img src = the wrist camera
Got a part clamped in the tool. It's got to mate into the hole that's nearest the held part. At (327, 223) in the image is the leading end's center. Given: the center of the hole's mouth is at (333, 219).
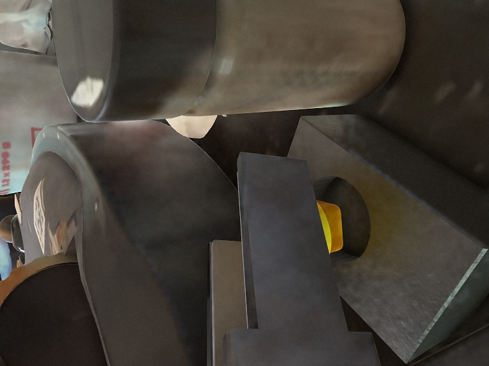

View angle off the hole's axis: 43 deg
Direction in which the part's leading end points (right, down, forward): [0.88, -0.18, 0.43]
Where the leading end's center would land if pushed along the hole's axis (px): (333, 222)
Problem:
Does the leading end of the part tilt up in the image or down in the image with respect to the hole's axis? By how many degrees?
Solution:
Up, 1 deg
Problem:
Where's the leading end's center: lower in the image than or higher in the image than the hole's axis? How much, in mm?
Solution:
Lower, 0.7 mm
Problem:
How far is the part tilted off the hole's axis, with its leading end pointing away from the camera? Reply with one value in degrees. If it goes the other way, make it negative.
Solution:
-11
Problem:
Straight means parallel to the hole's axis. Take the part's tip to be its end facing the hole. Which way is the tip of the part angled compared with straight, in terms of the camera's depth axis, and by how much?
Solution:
Toward the camera, 11°
